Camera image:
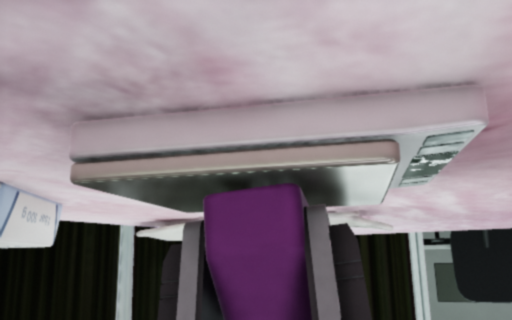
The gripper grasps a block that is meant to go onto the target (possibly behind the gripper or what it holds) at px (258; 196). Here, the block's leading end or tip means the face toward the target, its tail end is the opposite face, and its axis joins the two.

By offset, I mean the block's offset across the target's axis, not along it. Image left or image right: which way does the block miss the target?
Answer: Image right
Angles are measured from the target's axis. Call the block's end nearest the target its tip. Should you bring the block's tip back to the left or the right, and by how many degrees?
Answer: The right, 4°
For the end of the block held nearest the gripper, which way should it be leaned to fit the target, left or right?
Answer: left
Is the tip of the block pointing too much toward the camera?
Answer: No
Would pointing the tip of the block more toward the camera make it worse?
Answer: No
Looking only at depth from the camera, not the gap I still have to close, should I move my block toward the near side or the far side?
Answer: Toward the far side.
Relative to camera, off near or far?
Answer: Near
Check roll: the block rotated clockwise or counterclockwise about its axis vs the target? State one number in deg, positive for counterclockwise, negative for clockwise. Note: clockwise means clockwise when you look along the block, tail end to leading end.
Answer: -1
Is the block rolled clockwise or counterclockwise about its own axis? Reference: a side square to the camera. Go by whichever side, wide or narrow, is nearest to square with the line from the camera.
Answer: counterclockwise
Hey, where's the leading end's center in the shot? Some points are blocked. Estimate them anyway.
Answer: [269, 212]
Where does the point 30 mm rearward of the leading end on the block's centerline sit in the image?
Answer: [278, 306]
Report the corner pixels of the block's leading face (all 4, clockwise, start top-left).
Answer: [198, 195], [298, 180], [318, 224], [250, 232]
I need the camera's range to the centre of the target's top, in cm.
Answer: 16.9 cm
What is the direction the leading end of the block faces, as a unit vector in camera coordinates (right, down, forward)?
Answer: [-0.09, -0.94, 0.33]
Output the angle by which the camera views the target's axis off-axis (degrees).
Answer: 82°
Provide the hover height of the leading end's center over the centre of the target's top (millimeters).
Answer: 7.6 mm
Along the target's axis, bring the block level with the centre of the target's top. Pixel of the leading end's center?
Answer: [268, 189]
